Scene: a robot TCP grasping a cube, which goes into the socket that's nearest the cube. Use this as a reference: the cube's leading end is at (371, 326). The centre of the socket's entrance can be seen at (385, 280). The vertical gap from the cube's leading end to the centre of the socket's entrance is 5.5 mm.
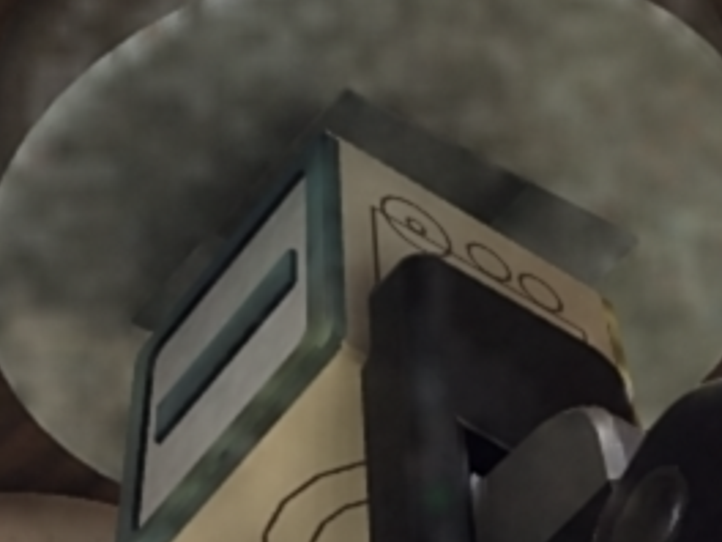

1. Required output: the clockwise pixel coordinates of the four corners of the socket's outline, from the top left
(343, 86), (643, 239), (421, 445), (128, 322)
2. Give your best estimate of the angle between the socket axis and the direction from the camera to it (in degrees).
46
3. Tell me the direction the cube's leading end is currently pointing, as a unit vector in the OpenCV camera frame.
[0.00, -0.49, 0.87]
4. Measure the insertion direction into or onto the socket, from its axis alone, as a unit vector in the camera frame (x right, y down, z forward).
[-0.10, -0.63, 0.77]
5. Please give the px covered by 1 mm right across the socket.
11.0
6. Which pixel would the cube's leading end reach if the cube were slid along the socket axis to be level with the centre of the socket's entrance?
(363, 281)
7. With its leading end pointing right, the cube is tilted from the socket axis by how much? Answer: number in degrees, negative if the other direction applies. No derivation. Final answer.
+4
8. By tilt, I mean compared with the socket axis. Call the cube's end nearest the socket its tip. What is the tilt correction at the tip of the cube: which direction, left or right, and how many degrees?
Left, 4°
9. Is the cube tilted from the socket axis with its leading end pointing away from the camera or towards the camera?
Away
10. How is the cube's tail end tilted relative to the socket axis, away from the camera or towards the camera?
Towards
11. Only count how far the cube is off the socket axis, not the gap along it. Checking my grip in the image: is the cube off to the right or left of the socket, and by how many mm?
Left, 2.0 mm
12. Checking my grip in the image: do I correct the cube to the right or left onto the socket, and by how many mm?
Right, 2.0 mm
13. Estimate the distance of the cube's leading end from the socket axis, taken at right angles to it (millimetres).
2.0
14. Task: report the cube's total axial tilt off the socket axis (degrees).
12
